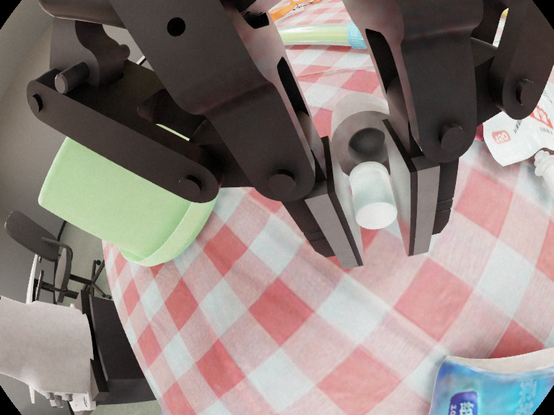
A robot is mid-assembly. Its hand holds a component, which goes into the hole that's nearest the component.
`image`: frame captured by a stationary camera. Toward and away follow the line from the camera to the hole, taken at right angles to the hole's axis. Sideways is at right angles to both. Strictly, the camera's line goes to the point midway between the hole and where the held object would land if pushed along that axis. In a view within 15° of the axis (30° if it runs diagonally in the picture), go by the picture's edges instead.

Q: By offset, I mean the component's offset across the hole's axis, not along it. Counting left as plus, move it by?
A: -2.8 mm
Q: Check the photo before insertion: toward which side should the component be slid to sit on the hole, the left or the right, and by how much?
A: The right, 2.8 mm
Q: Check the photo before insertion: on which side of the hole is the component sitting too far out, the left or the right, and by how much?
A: The left, 2.8 mm
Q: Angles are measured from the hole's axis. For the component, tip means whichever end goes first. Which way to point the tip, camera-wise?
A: Away from the camera.
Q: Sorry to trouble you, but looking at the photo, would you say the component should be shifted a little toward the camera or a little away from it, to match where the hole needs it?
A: toward
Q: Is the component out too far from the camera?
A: Yes
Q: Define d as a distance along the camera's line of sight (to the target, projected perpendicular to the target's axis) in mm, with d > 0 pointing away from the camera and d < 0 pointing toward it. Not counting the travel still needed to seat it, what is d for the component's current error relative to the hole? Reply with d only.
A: 9.4
